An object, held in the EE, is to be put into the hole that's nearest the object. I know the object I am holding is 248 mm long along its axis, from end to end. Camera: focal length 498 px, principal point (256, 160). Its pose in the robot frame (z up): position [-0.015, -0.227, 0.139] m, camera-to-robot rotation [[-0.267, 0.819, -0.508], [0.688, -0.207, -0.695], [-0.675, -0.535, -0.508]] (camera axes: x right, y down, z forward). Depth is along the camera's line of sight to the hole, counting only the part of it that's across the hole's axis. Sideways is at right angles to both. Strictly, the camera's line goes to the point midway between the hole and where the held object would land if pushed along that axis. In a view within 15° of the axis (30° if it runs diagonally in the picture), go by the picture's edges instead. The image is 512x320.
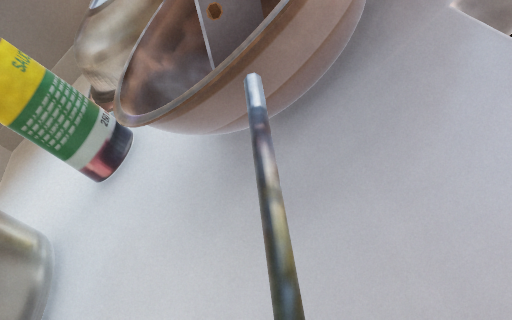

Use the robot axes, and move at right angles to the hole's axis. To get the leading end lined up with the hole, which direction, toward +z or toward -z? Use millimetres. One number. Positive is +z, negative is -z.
-4
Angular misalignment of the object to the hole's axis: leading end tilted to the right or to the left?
Right
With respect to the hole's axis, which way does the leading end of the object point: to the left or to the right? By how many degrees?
8° right
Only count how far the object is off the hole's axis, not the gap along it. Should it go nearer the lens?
No
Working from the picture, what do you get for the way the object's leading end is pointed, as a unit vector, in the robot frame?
[-0.85, -0.51, -0.08]
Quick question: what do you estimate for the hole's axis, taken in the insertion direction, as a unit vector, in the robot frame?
[-0.78, -0.62, 0.00]
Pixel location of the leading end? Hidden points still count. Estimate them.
(252, 81)
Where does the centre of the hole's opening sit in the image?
(214, 11)
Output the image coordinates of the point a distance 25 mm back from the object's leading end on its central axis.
(257, 110)
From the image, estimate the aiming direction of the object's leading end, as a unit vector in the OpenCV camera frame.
[-0.07, -0.55, 0.83]
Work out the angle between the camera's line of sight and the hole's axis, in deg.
17
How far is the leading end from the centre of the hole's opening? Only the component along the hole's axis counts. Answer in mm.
121 mm
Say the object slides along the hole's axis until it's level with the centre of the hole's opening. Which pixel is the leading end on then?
(210, 6)
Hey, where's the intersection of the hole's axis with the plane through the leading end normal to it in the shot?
(258, 88)
